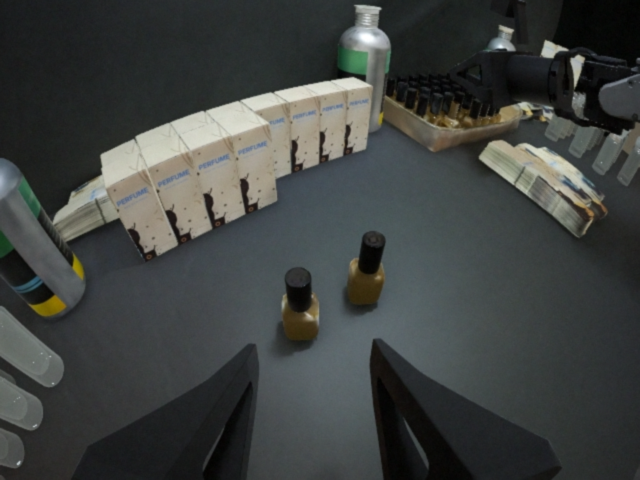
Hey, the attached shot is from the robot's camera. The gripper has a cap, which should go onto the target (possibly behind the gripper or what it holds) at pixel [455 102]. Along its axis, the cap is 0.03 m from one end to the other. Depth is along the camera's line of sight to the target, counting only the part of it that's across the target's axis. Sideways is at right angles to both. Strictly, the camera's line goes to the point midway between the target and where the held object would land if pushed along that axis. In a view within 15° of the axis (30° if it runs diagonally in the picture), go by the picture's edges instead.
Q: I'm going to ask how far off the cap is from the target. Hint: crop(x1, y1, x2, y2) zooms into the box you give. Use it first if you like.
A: crop(400, 30, 500, 130)
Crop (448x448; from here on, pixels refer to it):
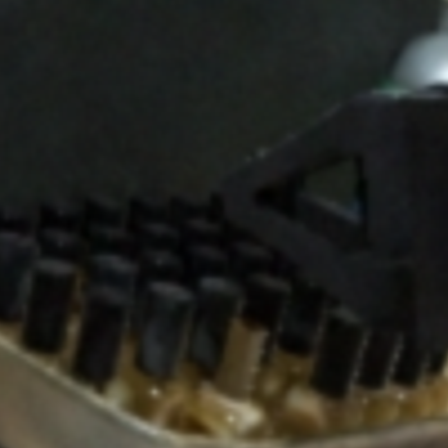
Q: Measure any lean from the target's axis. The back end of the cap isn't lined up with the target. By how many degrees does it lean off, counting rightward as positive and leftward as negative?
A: -6.9°
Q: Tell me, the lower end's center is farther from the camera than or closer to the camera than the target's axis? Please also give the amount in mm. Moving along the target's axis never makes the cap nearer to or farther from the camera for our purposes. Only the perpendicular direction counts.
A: Hard to tell from this view: probably between 14 mm closer and 7 mm farther. I'd look again from closer, or from another side.
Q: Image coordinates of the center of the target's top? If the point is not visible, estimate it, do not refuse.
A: (249, 325)
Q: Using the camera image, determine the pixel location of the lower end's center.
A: (268, 242)
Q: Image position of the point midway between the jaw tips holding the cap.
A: (242, 189)
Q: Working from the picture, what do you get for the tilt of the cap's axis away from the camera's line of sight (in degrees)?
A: 74.8°
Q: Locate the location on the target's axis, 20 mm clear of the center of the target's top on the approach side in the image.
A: (262, 269)
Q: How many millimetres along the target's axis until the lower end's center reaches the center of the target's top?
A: 29 mm
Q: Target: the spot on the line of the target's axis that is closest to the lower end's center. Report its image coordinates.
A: (268, 242)
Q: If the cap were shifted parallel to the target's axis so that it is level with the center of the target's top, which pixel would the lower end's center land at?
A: (248, 325)
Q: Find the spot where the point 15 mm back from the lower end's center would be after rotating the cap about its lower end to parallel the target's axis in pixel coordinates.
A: (278, 199)
